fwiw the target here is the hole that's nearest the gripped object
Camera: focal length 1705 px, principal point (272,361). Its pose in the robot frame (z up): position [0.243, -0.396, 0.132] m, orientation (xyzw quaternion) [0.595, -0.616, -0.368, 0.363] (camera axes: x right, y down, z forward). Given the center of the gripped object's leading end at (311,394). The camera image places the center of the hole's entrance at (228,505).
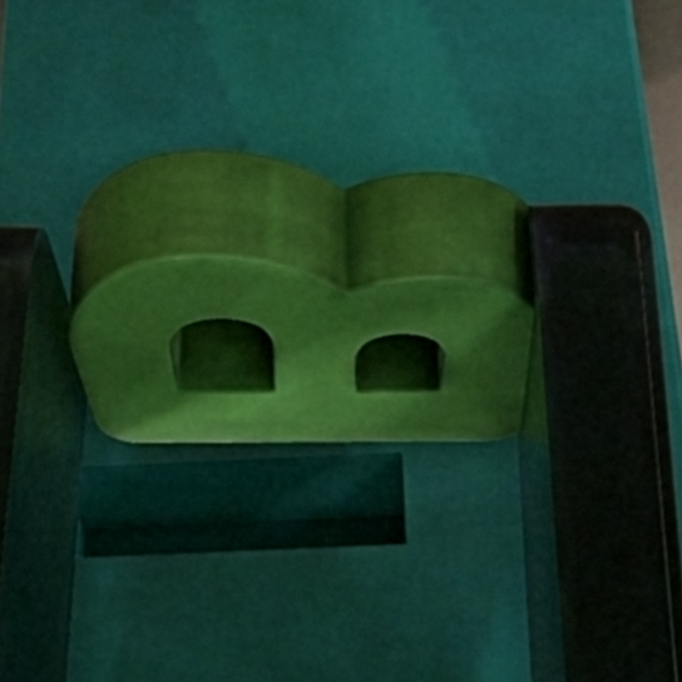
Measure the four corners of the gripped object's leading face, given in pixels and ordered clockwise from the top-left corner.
(112,347), (510,345), (518,442), (107,444)
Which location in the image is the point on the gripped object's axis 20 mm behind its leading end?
(311,244)
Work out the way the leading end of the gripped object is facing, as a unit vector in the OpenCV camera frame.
[0.02, 0.49, 0.87]
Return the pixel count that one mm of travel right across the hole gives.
11.0
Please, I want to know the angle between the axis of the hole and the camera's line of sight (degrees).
24°
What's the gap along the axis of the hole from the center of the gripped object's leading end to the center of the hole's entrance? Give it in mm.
30.6 mm
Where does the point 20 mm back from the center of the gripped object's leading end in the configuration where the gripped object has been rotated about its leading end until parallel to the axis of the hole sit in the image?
(292,252)
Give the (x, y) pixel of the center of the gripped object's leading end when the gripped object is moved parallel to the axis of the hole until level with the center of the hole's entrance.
(332,546)
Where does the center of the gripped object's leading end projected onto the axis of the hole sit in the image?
(186,346)
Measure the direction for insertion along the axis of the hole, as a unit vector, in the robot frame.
[-1.00, -0.05, 0.00]
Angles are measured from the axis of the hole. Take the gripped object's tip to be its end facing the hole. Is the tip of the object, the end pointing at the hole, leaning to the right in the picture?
No
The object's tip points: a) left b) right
a
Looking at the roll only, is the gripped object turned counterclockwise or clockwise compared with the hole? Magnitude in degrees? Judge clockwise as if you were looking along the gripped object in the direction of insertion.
clockwise, 1°
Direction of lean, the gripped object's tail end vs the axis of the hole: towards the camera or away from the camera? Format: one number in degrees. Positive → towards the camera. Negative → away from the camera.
-1
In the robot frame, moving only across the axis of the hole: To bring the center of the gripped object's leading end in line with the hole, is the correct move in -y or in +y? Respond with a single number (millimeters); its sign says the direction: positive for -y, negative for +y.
-9.4
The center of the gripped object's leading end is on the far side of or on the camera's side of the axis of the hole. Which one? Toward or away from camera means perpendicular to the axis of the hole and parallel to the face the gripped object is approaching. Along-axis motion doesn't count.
camera's side
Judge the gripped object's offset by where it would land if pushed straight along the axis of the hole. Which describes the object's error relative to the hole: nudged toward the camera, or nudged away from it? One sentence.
It's nudged toward the camera.
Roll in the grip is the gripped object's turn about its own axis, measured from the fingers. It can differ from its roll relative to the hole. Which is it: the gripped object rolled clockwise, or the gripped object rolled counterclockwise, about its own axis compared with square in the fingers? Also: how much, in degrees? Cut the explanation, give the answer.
0°
